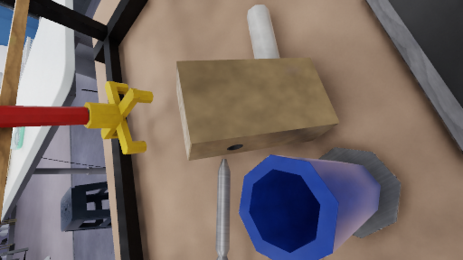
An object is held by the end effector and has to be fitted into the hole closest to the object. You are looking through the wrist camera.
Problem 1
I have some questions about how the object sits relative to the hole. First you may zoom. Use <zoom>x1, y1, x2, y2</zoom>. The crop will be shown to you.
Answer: <zoom>180, 130, 280, 230</zoom>
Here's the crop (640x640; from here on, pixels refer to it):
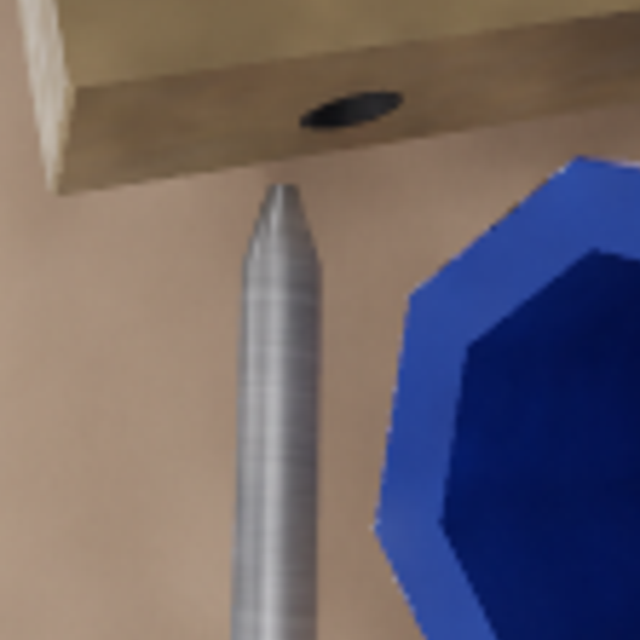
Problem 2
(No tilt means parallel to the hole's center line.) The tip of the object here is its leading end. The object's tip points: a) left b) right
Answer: b
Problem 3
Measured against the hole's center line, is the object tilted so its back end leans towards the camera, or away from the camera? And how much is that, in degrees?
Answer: 2 deg away
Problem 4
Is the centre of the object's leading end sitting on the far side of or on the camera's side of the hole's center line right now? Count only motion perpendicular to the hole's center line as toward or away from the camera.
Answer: far side
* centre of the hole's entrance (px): (351, 111)
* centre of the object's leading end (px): (282, 186)
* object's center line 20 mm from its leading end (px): (278, 423)
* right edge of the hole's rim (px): (395, 100)
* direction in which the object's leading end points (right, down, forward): [0.01, -0.95, 0.32]
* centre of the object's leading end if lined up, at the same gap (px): (360, 146)
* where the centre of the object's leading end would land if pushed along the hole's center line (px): (275, 153)
